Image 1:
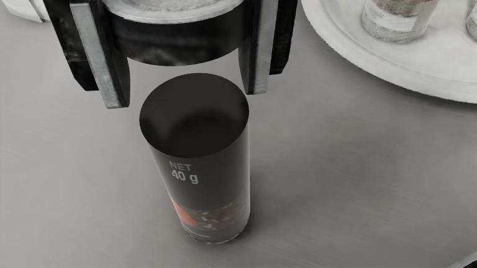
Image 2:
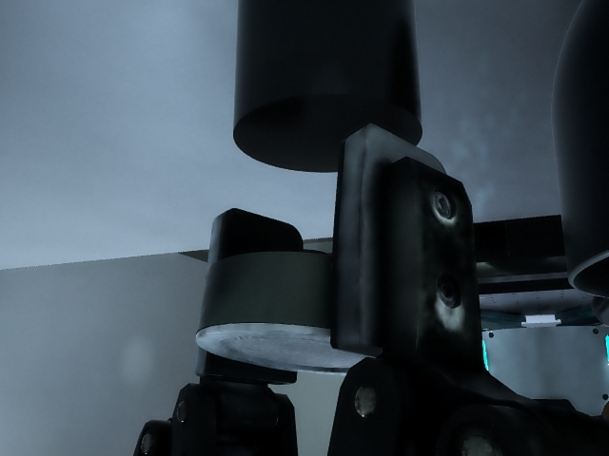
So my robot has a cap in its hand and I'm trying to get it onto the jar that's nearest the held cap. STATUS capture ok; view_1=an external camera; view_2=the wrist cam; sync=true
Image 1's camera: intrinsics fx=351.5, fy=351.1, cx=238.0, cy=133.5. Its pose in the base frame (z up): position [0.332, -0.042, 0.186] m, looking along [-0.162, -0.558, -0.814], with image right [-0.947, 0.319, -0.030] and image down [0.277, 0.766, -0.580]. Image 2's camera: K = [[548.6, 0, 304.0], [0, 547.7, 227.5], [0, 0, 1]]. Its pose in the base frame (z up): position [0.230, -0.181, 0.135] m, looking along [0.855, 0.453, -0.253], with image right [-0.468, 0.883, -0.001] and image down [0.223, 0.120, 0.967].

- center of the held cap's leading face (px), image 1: (181, 28)
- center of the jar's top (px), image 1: (194, 111)
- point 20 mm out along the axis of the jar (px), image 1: (186, 72)
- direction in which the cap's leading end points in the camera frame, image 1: [0.01, 0.72, 0.70]
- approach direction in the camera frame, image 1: [0.03, 0.58, 0.81]
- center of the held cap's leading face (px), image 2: (311, 289)
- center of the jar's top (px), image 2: (327, 139)
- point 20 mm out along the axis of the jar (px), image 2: (328, 229)
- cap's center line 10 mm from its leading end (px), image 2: (306, 341)
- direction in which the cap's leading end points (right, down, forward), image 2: [0.11, -0.91, 0.39]
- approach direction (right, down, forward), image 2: [0.00, -0.97, 0.25]
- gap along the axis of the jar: 33 mm
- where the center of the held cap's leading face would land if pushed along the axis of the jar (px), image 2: (311, 132)
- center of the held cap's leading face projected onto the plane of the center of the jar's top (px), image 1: (195, 100)
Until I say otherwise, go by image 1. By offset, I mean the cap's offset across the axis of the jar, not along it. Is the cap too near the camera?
No
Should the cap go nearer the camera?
Yes
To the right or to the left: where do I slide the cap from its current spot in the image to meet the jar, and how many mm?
To the left, 1 mm
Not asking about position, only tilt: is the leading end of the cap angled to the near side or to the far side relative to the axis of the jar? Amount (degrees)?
10° to the near side
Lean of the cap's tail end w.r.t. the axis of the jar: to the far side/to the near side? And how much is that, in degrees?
10° to the far side
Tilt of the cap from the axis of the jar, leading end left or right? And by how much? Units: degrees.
4° left
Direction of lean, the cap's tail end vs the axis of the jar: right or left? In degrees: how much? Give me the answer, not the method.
4° right
